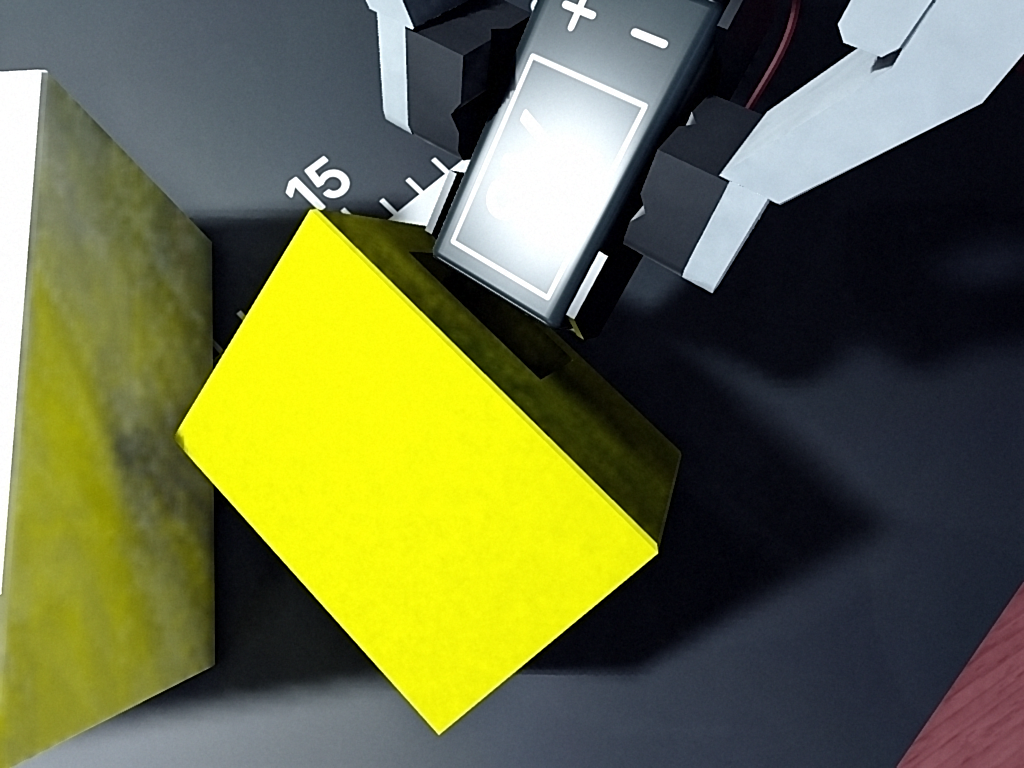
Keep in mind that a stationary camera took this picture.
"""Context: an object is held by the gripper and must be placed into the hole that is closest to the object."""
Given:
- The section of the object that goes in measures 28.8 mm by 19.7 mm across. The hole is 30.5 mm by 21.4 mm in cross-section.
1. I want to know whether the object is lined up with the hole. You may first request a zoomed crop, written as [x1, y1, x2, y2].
[290, 0, 870, 580]
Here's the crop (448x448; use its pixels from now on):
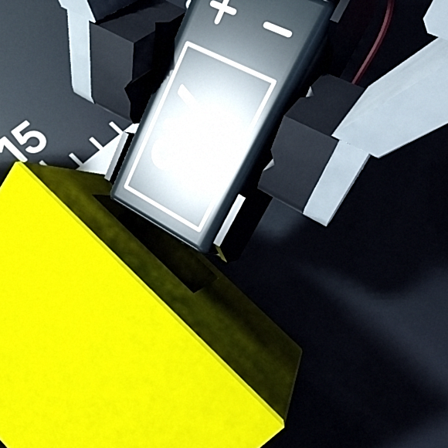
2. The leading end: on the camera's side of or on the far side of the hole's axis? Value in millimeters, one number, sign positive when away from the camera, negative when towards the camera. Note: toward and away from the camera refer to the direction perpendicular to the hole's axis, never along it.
-3.2
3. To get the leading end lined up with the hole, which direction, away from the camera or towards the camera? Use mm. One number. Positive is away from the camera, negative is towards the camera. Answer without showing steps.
3.2
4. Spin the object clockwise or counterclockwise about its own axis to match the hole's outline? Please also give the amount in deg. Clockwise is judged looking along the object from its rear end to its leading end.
Counterclockwise, 5.4 deg
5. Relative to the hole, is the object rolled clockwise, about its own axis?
Yes
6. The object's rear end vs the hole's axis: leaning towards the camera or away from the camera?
Away
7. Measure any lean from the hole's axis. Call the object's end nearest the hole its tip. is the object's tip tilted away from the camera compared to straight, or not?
no
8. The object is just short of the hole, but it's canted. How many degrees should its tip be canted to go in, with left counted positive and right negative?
+13.2°
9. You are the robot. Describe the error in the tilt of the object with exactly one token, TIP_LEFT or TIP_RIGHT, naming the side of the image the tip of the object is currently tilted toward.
TIP_RIGHT
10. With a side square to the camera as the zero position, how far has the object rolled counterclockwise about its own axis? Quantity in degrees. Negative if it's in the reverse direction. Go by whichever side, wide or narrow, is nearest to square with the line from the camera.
-22.3
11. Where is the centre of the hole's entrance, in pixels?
(160, 239)
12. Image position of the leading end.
(171, 230)
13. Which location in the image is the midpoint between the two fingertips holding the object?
(209, 148)
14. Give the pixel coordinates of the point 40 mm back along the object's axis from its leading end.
(261, 44)
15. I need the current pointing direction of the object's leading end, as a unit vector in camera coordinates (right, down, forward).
[-0.43, 0.84, 0.34]
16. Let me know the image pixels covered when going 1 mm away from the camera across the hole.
1.3
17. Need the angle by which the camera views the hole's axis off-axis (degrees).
73.1 deg
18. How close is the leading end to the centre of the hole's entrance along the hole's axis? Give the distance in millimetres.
4.1 mm
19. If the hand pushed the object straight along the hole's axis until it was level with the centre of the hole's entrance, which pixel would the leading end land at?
(159, 244)
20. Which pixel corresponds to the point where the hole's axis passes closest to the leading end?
(171, 225)
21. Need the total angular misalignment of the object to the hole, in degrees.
13.5 deg
